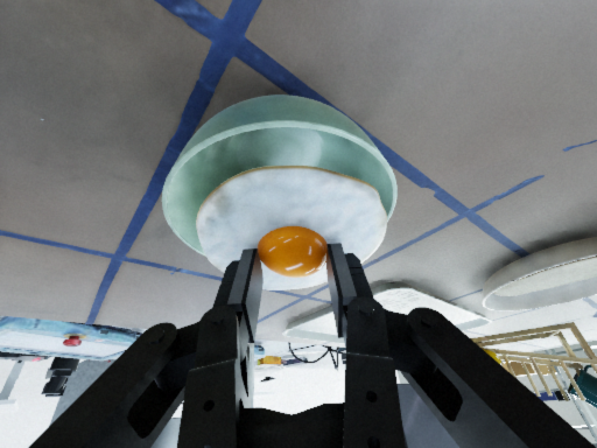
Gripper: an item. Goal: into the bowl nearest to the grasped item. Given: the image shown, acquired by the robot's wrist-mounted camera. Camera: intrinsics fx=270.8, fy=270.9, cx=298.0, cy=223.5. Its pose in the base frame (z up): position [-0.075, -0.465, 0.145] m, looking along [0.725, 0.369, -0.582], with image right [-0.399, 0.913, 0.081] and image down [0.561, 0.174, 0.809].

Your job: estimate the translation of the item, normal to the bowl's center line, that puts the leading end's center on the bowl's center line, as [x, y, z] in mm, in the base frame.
[1.6, -4.4, 0.0]
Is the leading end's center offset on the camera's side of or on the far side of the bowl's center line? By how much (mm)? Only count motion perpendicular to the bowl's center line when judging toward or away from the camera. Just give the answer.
0.3 mm to the far side
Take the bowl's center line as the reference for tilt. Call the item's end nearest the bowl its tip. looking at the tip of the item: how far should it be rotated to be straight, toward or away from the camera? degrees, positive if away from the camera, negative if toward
-6°
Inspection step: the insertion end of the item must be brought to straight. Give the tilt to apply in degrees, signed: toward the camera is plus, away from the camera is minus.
6°
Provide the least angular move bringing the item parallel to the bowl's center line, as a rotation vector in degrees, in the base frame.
[-4, 5, 0]
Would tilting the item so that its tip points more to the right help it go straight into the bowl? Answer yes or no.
no
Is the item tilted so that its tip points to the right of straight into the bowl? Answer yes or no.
yes
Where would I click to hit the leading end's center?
[294, 237]
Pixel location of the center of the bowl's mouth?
[283, 220]
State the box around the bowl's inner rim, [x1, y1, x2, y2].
[166, 128, 392, 269]
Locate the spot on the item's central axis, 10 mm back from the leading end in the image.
[294, 253]
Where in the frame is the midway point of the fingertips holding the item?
[293, 269]
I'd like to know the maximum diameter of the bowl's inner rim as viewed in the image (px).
225
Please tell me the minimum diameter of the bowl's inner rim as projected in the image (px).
140
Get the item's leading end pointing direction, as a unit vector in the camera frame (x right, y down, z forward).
[-0.05, -0.74, 0.67]
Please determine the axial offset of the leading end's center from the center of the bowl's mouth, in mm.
11.1
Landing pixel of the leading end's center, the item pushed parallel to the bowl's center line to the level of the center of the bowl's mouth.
[292, 220]
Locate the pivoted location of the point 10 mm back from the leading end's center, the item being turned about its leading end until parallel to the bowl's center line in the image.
[295, 254]
